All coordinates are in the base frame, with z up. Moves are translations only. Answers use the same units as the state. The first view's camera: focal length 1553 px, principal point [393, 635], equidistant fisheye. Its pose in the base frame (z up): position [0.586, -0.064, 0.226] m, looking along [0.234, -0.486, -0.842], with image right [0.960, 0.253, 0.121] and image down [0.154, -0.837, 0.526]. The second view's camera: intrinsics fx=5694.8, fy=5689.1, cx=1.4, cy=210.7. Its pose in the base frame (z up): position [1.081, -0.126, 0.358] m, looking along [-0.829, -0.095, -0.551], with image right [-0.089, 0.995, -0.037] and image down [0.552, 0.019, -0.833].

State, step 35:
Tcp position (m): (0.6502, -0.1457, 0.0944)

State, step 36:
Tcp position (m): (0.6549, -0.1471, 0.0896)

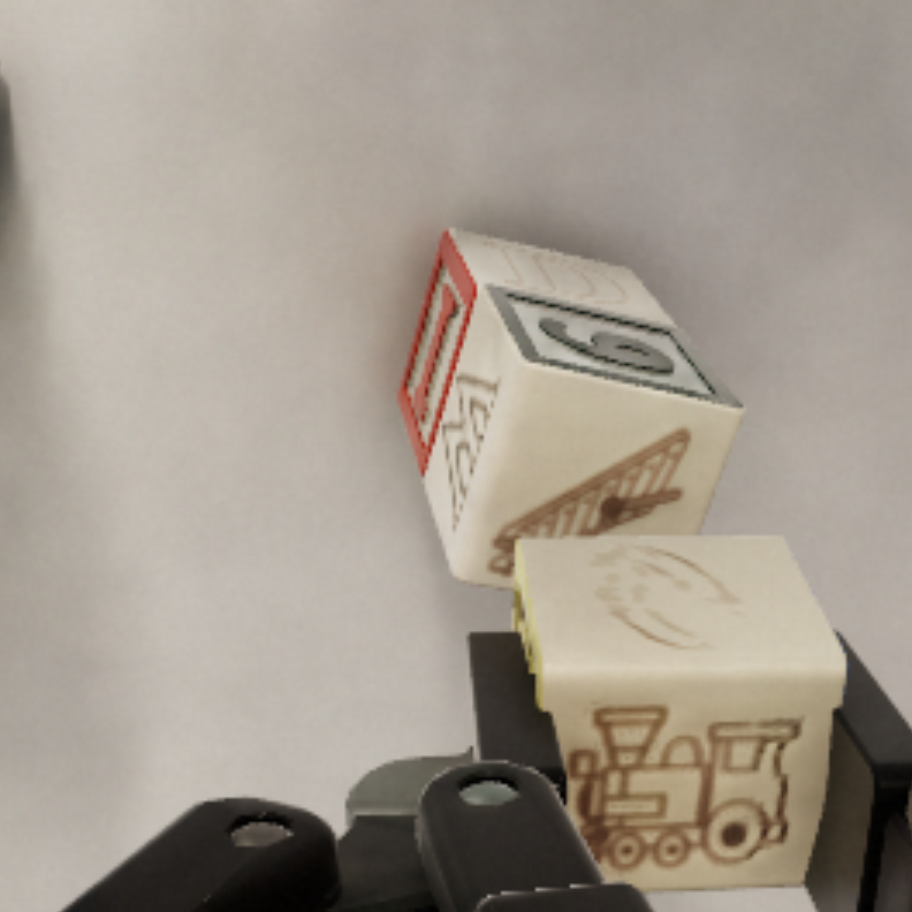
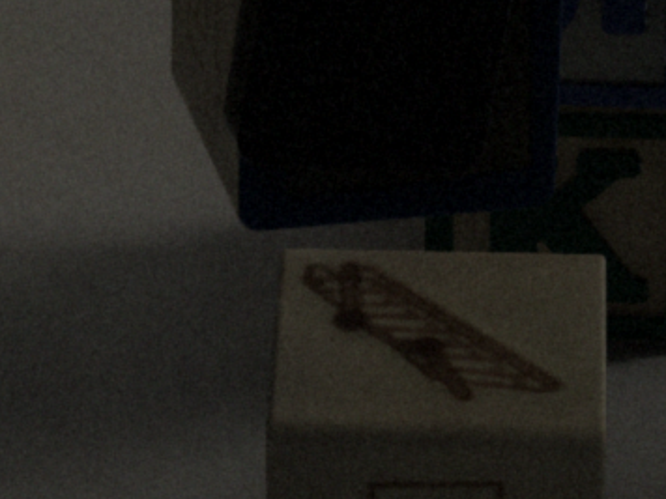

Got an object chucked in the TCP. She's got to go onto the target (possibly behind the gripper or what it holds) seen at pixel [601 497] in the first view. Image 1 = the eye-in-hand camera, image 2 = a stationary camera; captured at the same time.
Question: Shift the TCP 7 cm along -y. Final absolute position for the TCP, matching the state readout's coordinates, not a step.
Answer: (0.6549, -0.2171, 0.0896)
